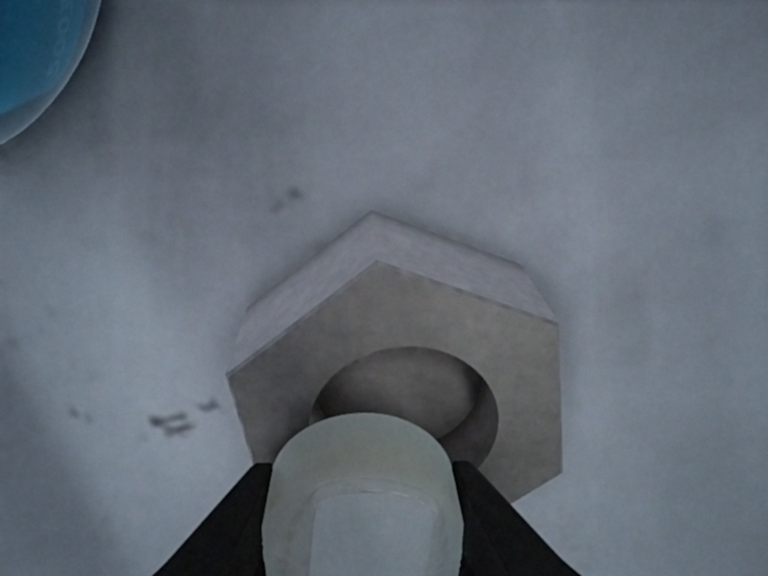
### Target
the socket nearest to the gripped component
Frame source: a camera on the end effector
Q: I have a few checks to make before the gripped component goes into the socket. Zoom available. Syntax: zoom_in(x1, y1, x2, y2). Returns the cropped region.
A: zoom_in(110, 136, 550, 576)
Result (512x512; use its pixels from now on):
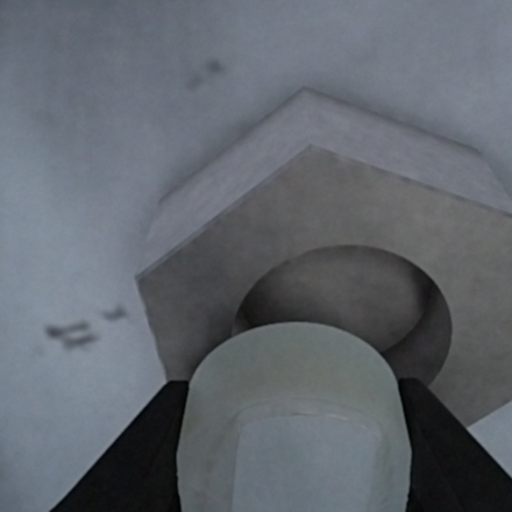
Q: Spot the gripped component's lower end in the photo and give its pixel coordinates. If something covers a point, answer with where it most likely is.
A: [293, 406]
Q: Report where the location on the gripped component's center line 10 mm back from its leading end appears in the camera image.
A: [294, 460]
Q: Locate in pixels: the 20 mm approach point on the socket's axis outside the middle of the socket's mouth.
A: [356, 440]
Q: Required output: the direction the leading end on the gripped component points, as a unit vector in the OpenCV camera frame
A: [-0.04, -0.45, 0.89]
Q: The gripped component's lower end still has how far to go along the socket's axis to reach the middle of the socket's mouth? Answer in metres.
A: 0.005 m
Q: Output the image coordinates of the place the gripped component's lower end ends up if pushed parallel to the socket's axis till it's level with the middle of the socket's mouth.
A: [292, 383]
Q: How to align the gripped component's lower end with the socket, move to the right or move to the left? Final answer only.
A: right
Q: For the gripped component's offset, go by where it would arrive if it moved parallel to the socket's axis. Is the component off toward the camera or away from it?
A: away
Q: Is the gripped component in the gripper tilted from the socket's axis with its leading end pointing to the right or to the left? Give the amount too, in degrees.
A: 1° right
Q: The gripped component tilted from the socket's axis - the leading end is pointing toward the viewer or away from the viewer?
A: toward
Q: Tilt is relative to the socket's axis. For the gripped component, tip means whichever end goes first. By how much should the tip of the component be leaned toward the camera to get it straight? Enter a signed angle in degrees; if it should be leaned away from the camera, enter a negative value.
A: -2°
